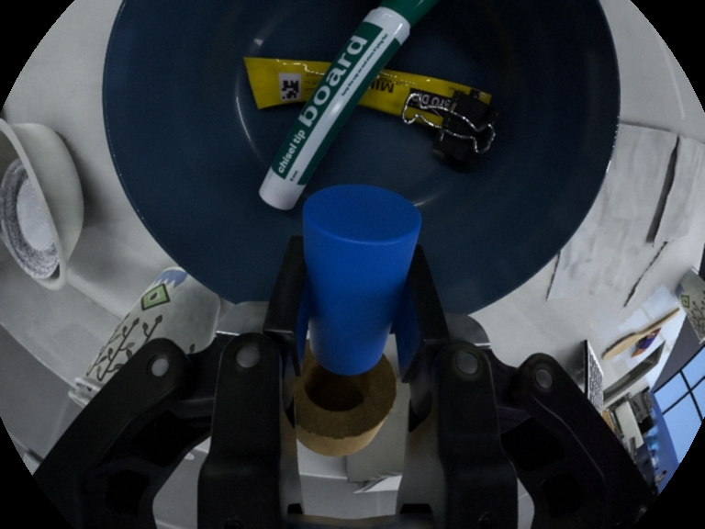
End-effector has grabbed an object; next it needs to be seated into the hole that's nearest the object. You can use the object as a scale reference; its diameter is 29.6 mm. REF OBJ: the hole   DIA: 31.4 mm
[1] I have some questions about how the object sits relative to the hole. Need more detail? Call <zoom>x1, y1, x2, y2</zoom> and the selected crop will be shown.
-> <zoom>160, 130, 470, 440</zoom>
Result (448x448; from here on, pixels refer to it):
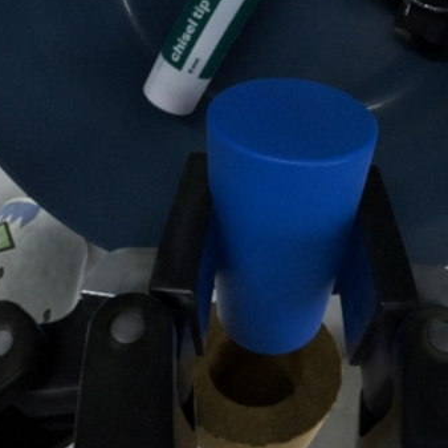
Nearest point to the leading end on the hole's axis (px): [259, 322]

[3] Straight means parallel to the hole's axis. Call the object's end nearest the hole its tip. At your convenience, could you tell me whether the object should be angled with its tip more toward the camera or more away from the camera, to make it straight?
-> Toward

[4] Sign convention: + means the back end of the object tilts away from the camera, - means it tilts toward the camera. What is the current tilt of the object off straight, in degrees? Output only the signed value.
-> -2
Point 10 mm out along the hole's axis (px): [257, 348]

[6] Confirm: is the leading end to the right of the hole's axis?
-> Yes
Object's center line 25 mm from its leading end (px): [277, 249]
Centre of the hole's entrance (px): [256, 362]
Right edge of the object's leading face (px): [322, 312]
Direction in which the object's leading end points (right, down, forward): [-0.08, 0.76, 0.65]
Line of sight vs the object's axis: 32 deg

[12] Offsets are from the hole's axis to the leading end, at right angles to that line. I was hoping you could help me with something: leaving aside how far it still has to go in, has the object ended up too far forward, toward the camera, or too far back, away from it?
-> back
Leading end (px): [270, 308]
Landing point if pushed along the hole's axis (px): [265, 349]
